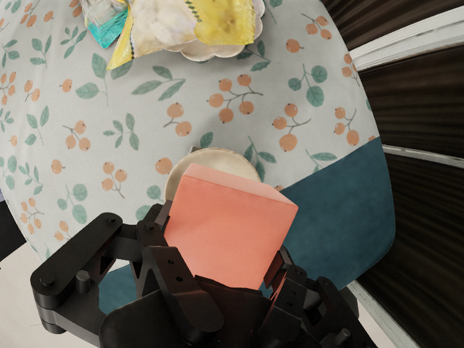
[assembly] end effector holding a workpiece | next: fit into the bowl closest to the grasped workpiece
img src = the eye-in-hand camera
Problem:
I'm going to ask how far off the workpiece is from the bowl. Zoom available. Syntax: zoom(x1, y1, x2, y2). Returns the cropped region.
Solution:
zoom(60, 100, 270, 310)
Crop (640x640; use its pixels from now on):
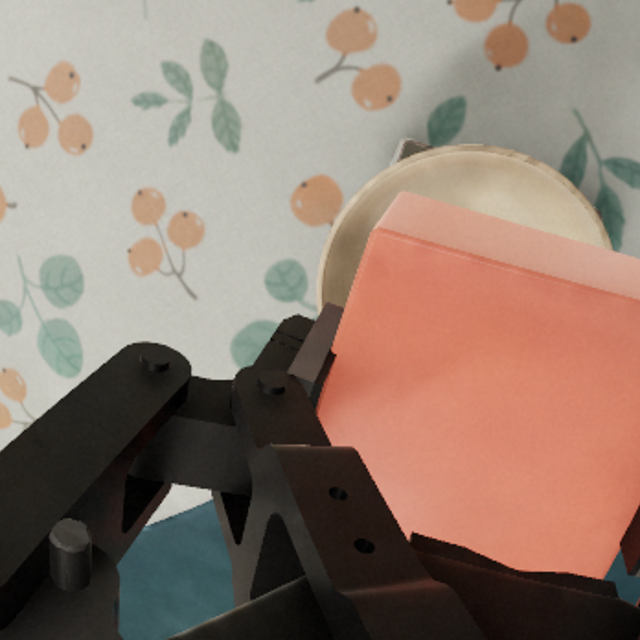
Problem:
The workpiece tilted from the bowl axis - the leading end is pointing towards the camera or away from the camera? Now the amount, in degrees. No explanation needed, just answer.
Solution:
Away, 2 degrees
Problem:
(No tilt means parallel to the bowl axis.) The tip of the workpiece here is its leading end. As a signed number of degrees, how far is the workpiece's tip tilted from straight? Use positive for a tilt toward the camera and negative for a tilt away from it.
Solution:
-2°
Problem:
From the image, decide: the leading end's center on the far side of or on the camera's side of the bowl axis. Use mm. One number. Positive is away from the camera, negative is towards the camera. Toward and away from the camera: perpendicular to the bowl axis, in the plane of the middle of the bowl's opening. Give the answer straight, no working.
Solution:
-6.0
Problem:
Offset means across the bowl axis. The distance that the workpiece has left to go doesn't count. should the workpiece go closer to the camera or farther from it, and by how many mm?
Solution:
farther from the camera, 6.0 mm
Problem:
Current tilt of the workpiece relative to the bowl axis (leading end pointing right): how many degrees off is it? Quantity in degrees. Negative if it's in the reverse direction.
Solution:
1
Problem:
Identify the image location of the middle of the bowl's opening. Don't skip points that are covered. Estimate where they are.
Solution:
(469, 300)
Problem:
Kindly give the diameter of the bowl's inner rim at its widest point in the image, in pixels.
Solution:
290 px
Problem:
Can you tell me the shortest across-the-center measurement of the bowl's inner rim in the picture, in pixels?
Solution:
277 px
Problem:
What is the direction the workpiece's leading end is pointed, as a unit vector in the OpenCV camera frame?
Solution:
[-0.11, -0.15, 0.98]
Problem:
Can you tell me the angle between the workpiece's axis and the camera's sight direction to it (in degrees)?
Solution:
19 degrees
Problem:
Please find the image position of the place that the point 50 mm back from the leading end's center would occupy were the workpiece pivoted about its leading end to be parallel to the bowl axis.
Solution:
(490, 421)
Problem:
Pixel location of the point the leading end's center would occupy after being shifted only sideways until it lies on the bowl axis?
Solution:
(479, 362)
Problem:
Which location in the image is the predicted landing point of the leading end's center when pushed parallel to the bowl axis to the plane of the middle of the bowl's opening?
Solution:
(467, 285)
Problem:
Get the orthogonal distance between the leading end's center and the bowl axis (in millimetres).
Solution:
6.0 mm
